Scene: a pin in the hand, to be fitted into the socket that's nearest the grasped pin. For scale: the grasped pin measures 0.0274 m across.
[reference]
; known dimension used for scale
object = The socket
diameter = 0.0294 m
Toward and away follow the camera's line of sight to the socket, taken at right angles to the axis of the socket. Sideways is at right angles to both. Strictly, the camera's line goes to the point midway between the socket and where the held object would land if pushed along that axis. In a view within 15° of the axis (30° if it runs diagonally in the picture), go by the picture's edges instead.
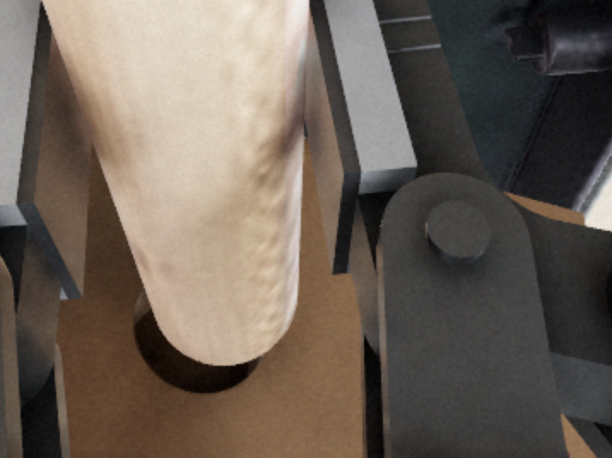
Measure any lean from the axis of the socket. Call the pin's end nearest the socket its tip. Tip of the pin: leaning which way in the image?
Right
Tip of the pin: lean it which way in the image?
Left
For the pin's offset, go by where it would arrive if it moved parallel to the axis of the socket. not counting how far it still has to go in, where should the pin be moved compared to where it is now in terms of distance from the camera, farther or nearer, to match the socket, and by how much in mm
farther, 3.7 mm
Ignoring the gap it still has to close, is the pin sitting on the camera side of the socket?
Yes
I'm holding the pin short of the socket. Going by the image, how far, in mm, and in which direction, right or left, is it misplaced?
2.1 mm, right
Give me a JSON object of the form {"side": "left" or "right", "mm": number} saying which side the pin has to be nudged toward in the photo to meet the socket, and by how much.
{"side": "left", "mm": 2.1}
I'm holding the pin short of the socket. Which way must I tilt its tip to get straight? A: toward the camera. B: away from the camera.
A
